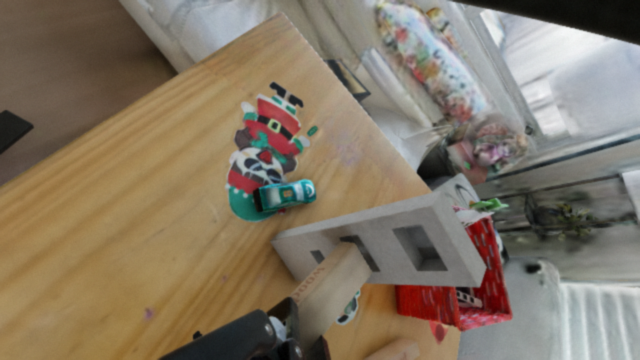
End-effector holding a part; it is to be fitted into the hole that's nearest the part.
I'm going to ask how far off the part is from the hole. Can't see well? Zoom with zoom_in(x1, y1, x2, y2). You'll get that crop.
zoom_in(260, 190, 400, 330)
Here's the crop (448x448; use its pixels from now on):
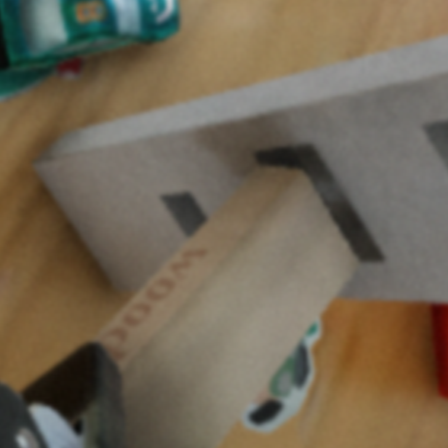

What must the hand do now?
Swing the part's tail end 7° closer to the camera, pivoting on its leading end. Twist it 6° counterclockwise, as seen from its tail end. Then slide it straight in.

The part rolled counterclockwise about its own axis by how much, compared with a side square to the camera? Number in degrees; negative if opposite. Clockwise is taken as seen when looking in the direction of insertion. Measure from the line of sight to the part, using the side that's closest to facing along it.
-34

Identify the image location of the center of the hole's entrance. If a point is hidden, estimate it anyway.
[317, 205]

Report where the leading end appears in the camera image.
[309, 213]

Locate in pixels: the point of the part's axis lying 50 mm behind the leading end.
[146, 402]

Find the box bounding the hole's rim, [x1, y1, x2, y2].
[251, 142, 387, 261]

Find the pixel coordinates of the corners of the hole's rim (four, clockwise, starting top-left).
[251, 152], [312, 142], [387, 261], [321, 261]

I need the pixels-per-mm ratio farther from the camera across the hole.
2.7

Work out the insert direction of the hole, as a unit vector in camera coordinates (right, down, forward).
[0.61, -0.47, 0.63]

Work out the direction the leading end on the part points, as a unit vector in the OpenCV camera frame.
[0.66, -0.53, 0.53]

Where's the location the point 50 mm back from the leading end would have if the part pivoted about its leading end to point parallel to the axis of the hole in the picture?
[158, 400]

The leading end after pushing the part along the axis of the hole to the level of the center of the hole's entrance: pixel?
[316, 204]
